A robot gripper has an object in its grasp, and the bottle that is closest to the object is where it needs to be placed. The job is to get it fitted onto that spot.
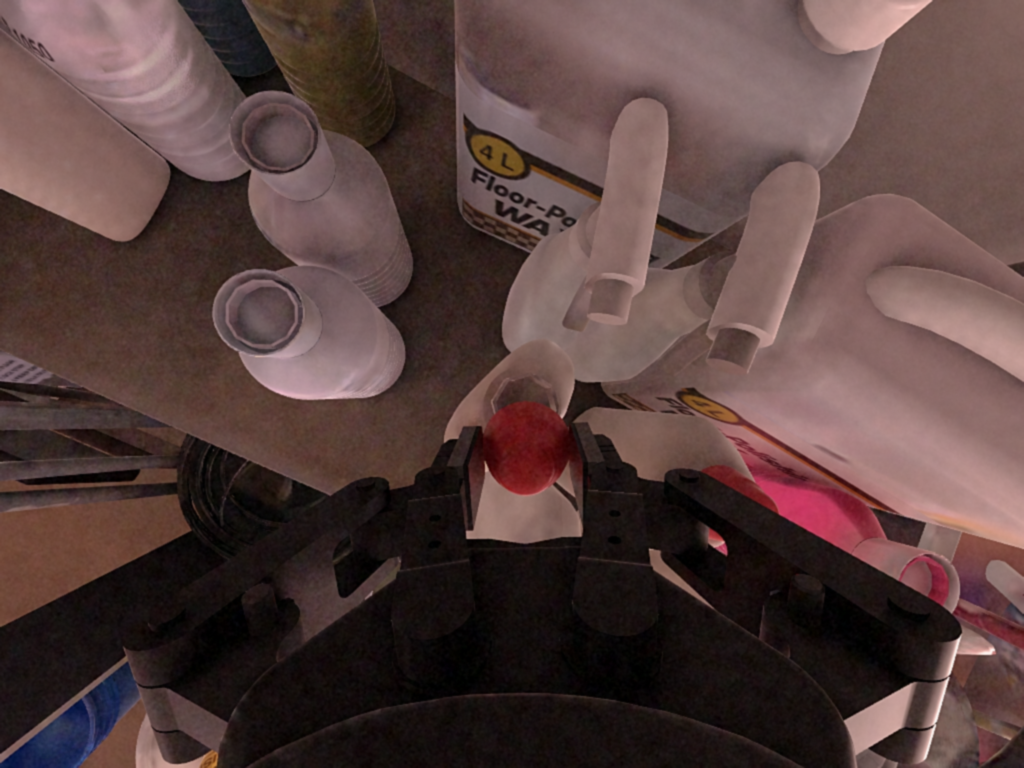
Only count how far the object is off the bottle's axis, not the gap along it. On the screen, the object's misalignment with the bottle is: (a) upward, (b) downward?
(b) downward
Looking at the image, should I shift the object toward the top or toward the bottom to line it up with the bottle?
Shift it toward the top of the image.
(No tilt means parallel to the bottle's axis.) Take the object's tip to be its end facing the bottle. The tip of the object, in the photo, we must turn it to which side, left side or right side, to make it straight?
left
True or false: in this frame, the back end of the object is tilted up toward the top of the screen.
False
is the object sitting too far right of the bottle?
no
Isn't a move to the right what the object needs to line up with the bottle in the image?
Yes
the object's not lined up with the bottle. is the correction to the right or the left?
to the right
